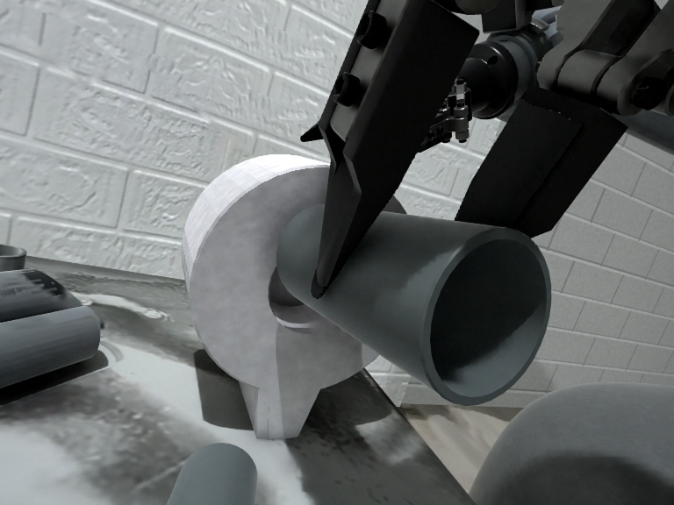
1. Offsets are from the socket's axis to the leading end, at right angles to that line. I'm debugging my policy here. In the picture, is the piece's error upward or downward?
Upward

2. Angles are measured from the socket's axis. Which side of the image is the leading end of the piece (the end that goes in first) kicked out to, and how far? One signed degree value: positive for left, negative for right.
5°

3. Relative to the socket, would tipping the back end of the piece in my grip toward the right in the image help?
No

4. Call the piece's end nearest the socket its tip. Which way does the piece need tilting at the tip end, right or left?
Right

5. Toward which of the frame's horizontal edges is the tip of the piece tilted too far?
Toward the bottom edge

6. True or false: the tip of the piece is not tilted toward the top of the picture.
True
